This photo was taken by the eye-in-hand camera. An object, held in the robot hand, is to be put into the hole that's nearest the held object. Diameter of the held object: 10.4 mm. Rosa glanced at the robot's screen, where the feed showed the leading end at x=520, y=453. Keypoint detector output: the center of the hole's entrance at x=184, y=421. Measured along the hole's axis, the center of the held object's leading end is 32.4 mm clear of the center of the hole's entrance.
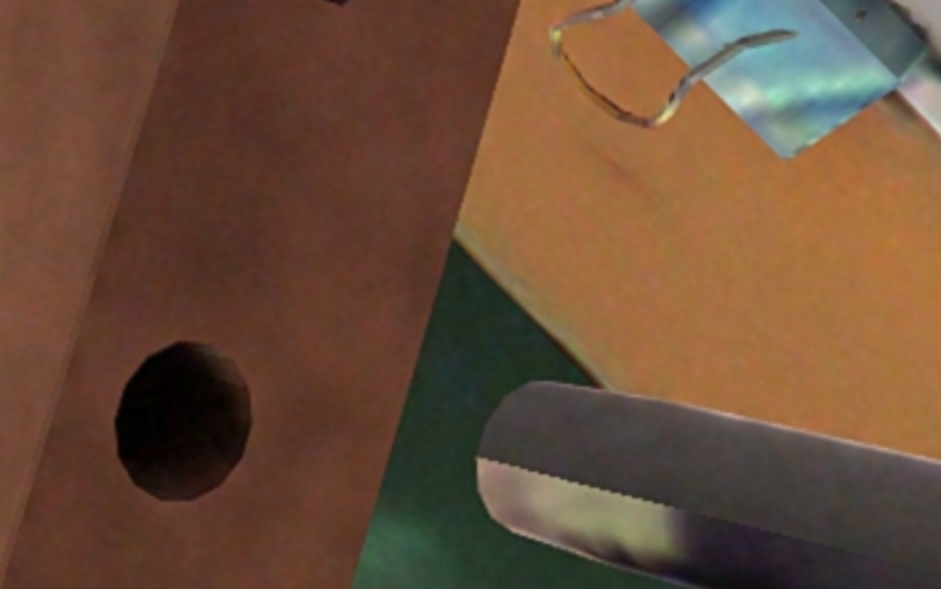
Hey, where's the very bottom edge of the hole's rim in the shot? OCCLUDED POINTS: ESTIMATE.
x=163, y=501
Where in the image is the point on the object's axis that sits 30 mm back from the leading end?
x=895, y=545
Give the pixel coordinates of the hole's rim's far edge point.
x=249, y=438
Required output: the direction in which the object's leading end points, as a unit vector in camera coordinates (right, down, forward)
[-0.64, -0.08, 0.76]
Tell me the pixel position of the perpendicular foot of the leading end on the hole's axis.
x=468, y=500
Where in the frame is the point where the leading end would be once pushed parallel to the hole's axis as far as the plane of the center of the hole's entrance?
x=233, y=382
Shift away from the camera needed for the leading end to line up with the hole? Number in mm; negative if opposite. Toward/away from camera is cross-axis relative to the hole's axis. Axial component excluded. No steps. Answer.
-3.1
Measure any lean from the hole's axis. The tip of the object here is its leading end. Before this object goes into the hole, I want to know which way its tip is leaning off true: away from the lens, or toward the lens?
Toward the lens
